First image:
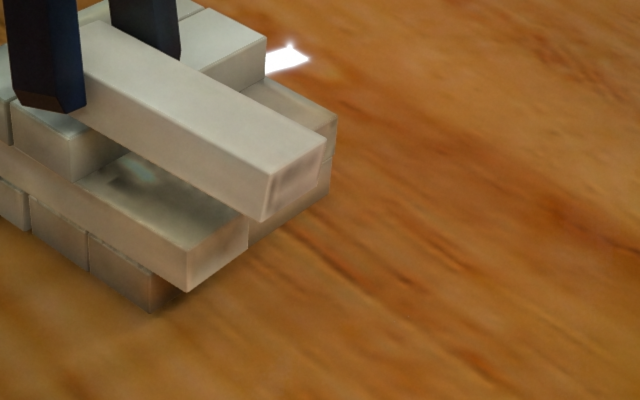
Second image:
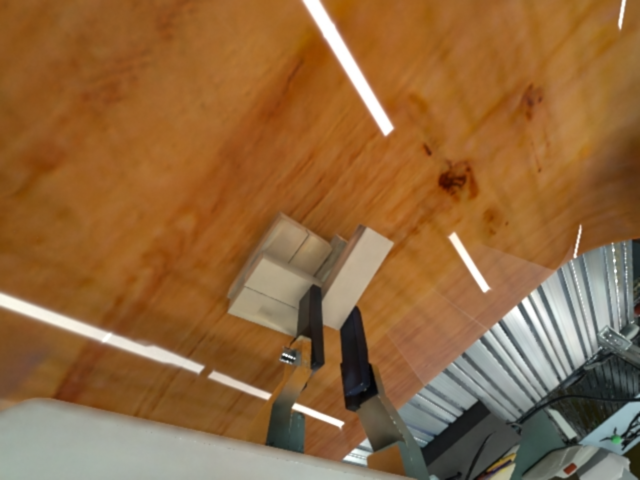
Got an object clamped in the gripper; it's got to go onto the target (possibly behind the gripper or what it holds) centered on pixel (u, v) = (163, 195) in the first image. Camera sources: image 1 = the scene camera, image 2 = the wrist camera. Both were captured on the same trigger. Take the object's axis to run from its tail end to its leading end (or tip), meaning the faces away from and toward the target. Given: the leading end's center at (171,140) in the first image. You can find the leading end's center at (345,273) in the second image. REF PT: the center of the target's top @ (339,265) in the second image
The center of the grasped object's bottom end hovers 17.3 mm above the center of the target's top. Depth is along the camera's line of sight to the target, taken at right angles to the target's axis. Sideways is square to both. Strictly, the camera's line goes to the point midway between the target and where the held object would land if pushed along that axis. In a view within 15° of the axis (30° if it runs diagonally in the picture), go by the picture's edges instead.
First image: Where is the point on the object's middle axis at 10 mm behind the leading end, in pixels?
(175,106)
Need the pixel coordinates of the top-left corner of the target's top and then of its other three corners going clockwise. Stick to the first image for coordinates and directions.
(75,184), (142,144), (252,206), (187,252)
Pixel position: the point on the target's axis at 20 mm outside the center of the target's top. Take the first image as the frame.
(162,132)
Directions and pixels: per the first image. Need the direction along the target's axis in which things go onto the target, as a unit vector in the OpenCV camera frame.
[-0.07, 0.78, 0.62]
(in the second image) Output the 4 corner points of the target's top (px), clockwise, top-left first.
(341,238), (363,252), (336,288), (314,278)
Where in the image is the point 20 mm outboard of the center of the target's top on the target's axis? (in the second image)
(348,277)
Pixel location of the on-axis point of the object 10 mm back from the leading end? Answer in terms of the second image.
(350,278)
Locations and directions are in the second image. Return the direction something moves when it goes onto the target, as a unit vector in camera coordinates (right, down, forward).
[-0.26, -0.34, 0.90]
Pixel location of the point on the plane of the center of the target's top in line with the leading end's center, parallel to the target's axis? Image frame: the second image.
(338,263)
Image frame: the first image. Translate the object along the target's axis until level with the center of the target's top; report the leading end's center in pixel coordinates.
(171,193)
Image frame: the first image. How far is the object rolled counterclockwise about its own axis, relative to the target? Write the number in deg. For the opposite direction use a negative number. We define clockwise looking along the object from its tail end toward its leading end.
3
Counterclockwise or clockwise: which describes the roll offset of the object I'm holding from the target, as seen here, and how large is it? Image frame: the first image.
Counterclockwise, 3°.
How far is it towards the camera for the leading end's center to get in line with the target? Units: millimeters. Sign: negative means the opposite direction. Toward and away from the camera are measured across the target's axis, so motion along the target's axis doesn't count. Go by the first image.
0.7
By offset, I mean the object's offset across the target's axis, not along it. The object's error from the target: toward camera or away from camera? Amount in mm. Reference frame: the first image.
Away from camera, 0.7 mm.
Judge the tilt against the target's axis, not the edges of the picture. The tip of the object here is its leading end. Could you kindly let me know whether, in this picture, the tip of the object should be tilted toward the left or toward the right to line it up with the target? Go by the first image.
The tip should be tilted toward the right.
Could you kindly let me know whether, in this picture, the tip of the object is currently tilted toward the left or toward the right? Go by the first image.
The tip is tilted toward the left.
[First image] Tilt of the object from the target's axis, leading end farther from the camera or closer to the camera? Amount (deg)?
3° closer
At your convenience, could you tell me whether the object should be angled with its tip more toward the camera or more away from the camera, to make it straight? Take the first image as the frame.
Away
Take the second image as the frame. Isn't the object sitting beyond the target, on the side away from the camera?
No
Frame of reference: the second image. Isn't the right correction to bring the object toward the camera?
No
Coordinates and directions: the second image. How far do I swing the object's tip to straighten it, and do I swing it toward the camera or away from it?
8°, toward the camera
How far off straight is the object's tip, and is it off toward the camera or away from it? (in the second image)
8°, away from the camera
